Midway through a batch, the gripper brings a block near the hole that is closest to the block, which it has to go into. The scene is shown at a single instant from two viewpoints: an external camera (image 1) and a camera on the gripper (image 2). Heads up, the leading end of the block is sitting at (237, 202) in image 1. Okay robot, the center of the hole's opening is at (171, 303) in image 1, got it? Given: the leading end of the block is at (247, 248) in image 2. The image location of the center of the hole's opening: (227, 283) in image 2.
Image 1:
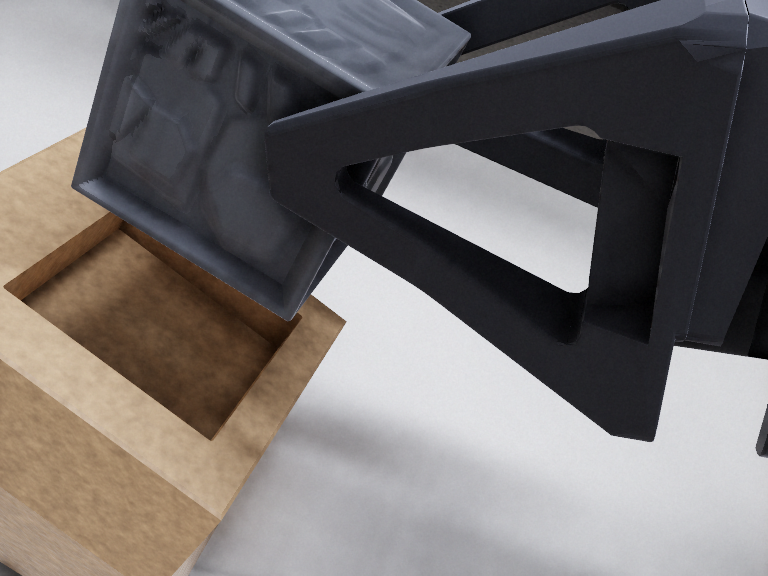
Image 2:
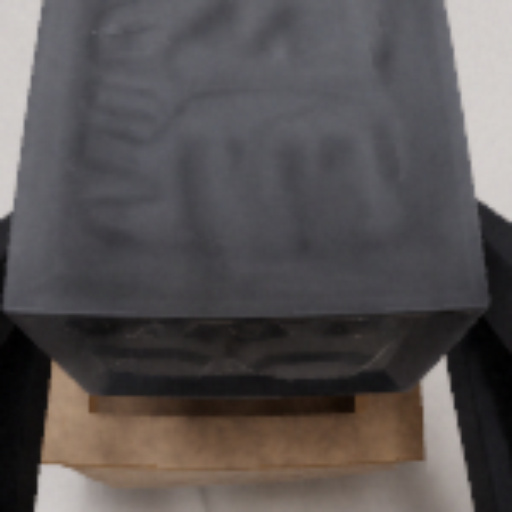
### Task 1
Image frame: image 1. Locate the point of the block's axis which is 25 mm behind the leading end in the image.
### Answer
(274, 115)
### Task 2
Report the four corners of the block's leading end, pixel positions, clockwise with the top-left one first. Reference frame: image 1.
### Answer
(68, 187), (196, 105), (372, 213), (288, 323)
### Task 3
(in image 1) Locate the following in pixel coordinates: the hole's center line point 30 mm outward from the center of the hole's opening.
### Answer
(224, 222)
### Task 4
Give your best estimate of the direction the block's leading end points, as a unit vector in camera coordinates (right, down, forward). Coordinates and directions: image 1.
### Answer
[-0.42, 0.69, 0.59]
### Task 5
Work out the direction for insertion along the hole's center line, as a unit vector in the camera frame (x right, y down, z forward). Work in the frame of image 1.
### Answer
[-0.55, 0.64, 0.53]
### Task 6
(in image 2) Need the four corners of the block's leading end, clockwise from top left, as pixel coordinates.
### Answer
(106, 115), (387, 112), (412, 392), (86, 395)
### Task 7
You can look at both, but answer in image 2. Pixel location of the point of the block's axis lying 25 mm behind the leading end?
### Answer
(246, 193)
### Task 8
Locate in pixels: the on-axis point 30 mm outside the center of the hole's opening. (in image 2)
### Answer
(231, 256)
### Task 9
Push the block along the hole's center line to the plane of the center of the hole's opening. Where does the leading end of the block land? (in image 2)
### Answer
(239, 281)
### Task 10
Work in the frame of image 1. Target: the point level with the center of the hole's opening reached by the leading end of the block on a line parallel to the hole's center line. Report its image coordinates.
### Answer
(175, 297)
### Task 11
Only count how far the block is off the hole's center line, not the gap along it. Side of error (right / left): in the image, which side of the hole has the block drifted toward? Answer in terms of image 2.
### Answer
Right
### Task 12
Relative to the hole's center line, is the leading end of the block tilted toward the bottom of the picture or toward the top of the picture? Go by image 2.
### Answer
Down
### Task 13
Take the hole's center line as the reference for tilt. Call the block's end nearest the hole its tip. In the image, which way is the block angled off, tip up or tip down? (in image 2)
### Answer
Tip down
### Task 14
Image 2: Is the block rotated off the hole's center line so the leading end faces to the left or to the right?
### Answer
Right
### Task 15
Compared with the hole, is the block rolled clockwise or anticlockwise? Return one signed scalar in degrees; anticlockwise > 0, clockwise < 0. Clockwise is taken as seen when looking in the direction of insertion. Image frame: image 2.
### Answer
-0.5
